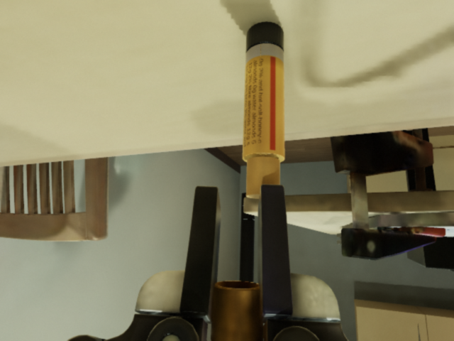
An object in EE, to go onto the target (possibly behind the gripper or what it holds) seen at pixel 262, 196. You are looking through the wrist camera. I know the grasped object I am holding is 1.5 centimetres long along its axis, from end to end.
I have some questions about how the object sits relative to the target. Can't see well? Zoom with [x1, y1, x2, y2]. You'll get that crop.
[110, 121, 330, 341]
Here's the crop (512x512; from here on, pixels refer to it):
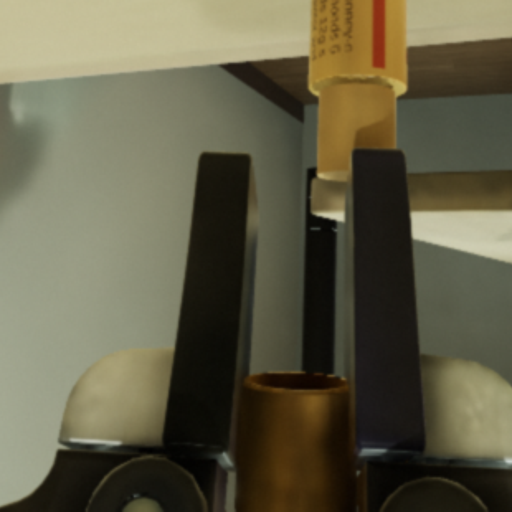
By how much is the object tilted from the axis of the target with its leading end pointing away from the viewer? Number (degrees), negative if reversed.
-0.1
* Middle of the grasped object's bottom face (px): [297, 380]
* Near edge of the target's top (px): [357, 170]
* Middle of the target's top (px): [356, 176]
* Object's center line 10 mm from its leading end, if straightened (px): [295, 464]
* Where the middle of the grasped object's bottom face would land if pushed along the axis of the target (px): [304, 170]
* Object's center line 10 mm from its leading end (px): [296, 464]
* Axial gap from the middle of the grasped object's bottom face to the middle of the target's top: 28 mm
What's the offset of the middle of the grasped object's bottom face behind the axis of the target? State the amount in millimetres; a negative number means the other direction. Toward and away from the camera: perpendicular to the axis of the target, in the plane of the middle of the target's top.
-5
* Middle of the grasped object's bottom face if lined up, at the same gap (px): [353, 377]
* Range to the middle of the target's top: 9.6 cm
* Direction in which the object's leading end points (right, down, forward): [0.03, -0.97, 0.23]
